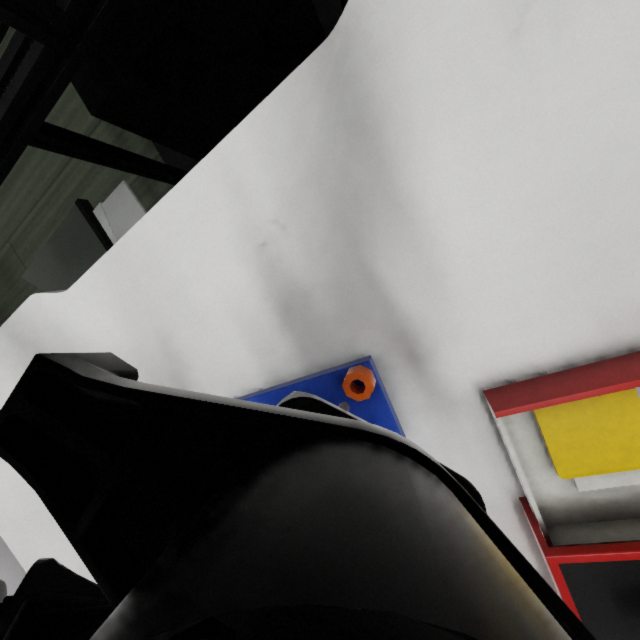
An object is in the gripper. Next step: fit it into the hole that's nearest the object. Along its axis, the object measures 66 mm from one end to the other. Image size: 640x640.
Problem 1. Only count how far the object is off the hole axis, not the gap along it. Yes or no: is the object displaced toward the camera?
No
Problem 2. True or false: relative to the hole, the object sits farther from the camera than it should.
True
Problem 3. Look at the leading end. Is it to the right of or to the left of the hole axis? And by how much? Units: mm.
left, 3.6 mm
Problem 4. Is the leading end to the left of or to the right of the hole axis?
left
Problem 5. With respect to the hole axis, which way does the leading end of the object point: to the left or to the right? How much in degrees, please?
Unclear from this view: somewhere between 22° left and 6° right. A closer look or another angle would help.
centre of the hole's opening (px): (357, 386)
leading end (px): (344, 403)
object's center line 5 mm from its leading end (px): (343, 408)
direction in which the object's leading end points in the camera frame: [0.24, -0.24, 0.94]
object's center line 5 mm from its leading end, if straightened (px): (343, 408)
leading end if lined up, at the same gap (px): (354, 394)
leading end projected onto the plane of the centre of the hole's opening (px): (348, 395)
